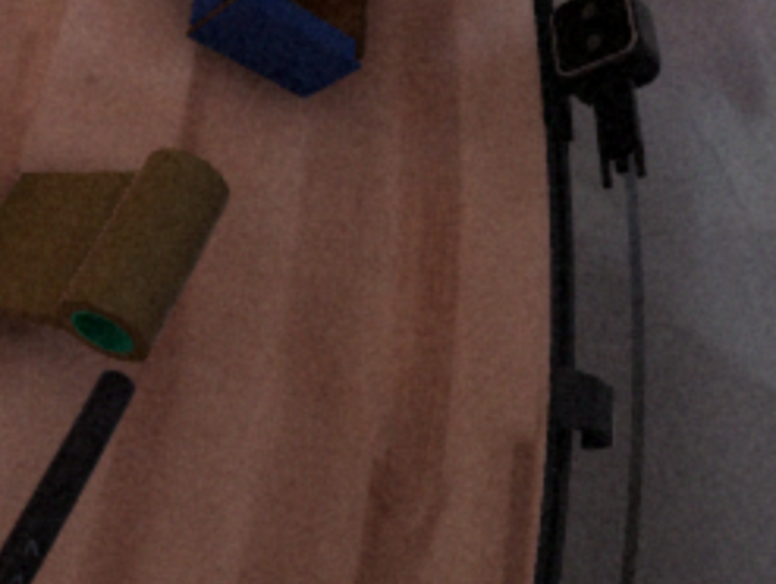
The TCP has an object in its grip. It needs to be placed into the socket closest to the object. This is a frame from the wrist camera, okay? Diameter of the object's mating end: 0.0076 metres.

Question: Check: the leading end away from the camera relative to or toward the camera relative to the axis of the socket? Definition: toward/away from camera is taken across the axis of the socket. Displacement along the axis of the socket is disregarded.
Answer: toward

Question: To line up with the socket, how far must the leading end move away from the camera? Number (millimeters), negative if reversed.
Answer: 6.7

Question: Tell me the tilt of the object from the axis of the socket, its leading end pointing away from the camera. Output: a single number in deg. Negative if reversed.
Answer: -4

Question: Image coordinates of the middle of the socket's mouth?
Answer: (101, 332)

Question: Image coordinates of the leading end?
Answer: (122, 374)

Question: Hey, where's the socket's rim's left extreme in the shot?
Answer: (74, 317)

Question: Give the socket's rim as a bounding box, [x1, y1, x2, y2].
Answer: [74, 313, 129, 350]

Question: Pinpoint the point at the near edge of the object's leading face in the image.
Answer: (125, 369)

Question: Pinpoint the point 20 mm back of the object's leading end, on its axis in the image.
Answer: (71, 468)

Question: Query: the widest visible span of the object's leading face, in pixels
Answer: 37

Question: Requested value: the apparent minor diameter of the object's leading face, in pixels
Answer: 11

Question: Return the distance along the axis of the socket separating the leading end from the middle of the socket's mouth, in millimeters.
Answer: 8.1

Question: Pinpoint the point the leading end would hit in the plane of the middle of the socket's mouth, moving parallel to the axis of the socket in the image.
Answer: (142, 338)
